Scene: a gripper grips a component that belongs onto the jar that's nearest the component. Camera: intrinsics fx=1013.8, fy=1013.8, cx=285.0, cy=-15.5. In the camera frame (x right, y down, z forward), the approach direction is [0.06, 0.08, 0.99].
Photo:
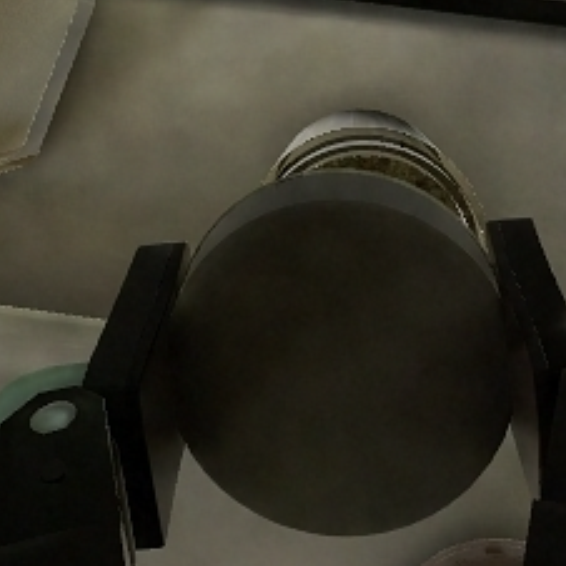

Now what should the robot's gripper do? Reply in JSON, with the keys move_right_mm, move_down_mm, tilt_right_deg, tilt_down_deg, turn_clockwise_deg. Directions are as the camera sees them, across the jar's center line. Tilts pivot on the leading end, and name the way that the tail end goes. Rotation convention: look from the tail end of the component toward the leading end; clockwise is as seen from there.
{"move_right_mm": 4.1, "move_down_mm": -3.3, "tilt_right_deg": 0, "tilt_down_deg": -11, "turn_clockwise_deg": 0}
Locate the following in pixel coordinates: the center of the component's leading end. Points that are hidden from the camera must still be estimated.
(340,326)
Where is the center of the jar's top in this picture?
(366,266)
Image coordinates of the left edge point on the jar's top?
(246,264)
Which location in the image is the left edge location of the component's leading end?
(177,323)
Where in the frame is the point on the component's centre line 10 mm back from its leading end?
(339,361)
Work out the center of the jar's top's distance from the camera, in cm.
17.2 cm
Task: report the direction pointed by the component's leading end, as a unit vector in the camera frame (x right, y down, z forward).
[0.07, -0.11, 0.99]
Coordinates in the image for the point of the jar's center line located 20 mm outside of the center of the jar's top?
(369,293)
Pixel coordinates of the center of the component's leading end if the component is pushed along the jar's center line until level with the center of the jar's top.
(341,286)
